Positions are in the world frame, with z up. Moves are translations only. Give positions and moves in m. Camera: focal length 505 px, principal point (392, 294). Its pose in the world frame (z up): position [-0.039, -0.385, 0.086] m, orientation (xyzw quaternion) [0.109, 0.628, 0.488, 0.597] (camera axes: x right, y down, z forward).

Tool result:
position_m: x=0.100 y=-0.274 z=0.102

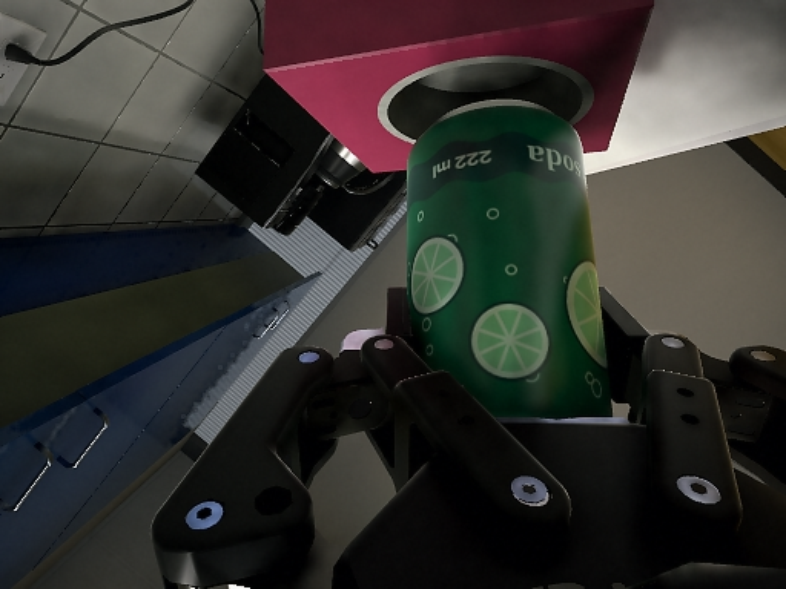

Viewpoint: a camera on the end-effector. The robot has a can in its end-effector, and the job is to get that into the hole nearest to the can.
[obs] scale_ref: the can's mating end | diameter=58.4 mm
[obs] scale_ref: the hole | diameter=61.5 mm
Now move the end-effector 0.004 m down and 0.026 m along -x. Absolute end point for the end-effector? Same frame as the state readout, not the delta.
x=0.074 y=-0.274 z=0.098
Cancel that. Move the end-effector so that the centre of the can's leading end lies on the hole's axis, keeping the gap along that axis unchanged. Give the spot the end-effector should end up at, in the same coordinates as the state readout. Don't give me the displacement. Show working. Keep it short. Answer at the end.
Now at x=0.100 y=-0.274 z=0.102
Move by x=-0.008 y=-0.010 z=0.000
x: 0.100 - 0.008 = 0.092
y: -0.274 - 0.010 = -0.284
z: 0.102 + 0.000 = 0.102
=> x=0.092 y=-0.284 z=0.102
